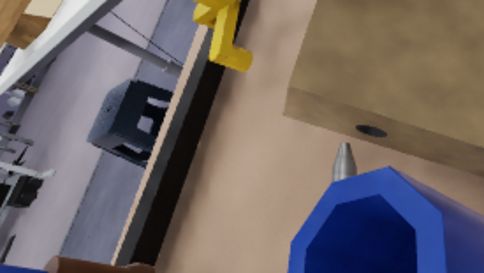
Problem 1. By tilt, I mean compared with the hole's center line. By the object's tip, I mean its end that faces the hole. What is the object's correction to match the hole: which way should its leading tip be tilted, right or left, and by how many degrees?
Right, 14 degrees
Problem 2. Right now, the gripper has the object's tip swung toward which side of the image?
Left
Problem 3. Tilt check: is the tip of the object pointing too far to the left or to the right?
left
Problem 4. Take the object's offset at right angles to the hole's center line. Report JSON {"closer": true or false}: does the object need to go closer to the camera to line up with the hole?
{"closer": true}
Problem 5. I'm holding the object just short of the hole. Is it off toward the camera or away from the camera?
It's off away from the camera.
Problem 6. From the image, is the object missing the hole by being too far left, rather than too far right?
Yes
